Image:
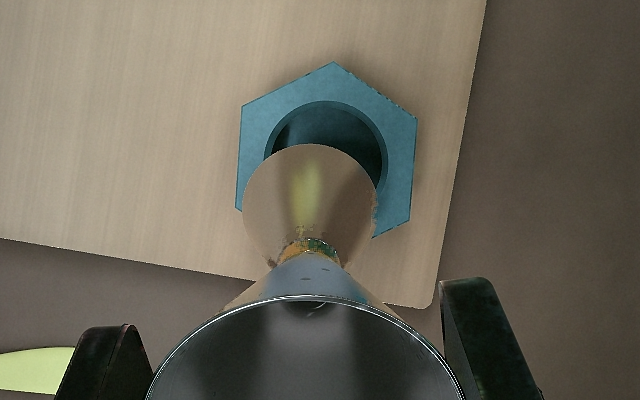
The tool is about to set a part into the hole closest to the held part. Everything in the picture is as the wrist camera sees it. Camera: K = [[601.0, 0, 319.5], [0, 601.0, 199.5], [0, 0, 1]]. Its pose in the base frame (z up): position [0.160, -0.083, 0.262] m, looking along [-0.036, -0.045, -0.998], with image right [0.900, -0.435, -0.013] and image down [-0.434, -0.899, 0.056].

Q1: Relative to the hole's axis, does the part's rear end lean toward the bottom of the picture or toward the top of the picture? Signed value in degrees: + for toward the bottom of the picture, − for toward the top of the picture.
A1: 13
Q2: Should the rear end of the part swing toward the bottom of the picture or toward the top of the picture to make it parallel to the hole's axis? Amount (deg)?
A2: Up, 13°
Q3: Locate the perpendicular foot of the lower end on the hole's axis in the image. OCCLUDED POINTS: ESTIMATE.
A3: (325, 163)
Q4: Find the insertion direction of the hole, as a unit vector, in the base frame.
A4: [0.00, 0.00, -1.00]
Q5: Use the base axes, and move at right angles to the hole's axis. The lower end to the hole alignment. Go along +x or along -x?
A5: +x
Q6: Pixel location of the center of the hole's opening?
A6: (325, 163)
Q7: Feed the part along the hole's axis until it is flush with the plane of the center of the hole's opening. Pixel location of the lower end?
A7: (312, 206)
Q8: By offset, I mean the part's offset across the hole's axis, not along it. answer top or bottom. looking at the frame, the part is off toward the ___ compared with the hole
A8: bottom
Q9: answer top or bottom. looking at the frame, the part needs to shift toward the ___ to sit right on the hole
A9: top
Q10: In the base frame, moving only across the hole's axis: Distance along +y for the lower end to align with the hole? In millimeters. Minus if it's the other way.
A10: 12
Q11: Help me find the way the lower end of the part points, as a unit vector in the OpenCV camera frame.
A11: [-0.01, -0.27, 0.96]
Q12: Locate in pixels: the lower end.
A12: (310, 210)
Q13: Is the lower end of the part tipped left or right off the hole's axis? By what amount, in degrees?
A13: Left, 1°
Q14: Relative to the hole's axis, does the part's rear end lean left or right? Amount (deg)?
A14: Right, 1°
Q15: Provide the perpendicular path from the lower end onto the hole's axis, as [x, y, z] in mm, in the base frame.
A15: [11.2, 11.8, 0.0]
